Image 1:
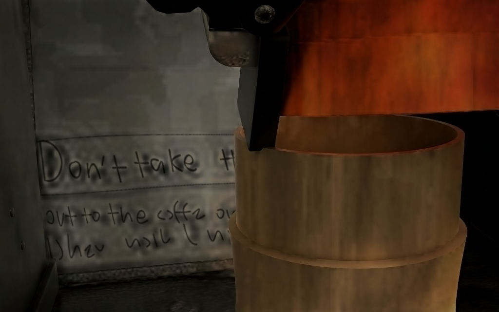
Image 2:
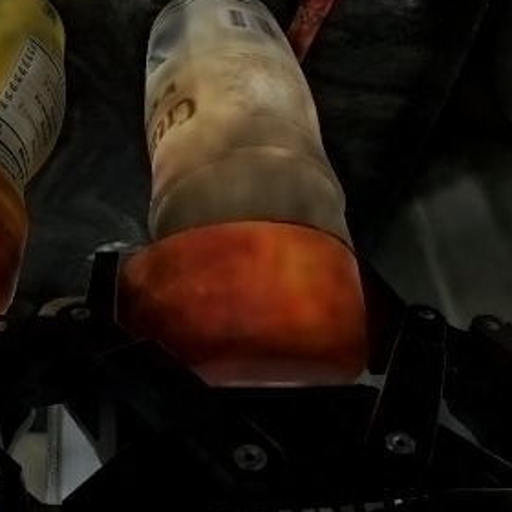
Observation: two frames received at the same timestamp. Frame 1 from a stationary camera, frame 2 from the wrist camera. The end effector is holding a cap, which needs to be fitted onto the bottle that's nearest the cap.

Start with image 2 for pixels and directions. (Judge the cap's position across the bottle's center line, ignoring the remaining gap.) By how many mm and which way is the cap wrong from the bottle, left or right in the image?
7 mm left
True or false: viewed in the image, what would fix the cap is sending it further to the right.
True
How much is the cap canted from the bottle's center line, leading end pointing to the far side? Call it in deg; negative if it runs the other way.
-7.3
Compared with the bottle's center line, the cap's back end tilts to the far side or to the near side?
Far side
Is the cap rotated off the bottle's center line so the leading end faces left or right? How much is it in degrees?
Right, 2.0°
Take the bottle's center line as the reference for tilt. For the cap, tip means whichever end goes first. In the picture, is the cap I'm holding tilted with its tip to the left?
No
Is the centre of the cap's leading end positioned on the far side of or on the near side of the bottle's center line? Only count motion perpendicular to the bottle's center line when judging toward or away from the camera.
Near side
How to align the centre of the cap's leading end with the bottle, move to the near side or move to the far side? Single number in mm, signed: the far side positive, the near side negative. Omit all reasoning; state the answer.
+13
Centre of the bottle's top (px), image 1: (346, 129)
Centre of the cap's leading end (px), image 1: (392, 109)
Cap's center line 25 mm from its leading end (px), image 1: (390, 21)
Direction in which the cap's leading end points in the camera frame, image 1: [0.04, 0.99, 0.10]
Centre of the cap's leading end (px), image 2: (237, 287)
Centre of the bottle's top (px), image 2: (258, 287)
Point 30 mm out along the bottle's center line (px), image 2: (268, 368)
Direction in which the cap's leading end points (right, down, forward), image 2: [0.02, -0.89, 0.45]
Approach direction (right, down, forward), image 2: [0.02, -0.83, 0.56]
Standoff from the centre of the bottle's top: 8 mm
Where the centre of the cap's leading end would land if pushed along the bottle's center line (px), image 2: (234, 267)
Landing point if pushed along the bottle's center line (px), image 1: (391, 134)
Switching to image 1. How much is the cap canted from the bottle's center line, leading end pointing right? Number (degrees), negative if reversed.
+2.7
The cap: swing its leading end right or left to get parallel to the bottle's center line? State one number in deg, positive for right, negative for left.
-2.7
